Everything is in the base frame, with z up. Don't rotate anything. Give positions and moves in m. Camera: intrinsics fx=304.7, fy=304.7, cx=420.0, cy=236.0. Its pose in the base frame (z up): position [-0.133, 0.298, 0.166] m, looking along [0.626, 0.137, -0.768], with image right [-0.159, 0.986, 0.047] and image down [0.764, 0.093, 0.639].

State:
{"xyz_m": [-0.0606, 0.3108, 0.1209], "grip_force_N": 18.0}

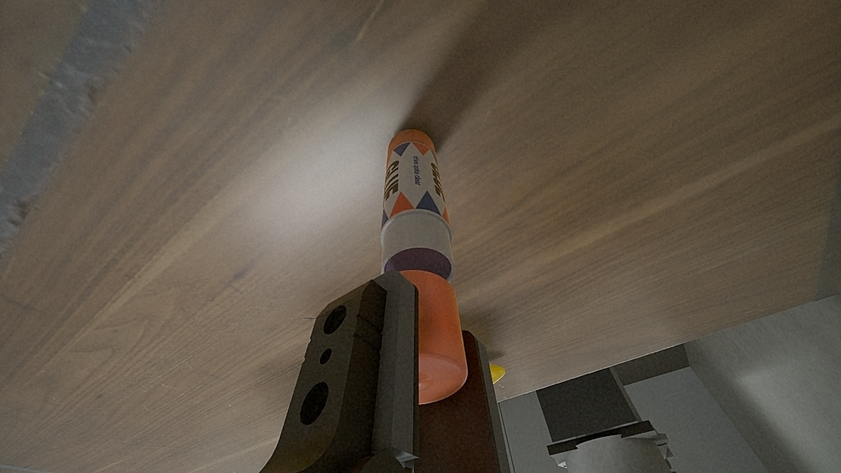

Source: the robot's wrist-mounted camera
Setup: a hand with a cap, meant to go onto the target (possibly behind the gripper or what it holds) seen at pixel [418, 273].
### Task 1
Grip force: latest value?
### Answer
18.0 N
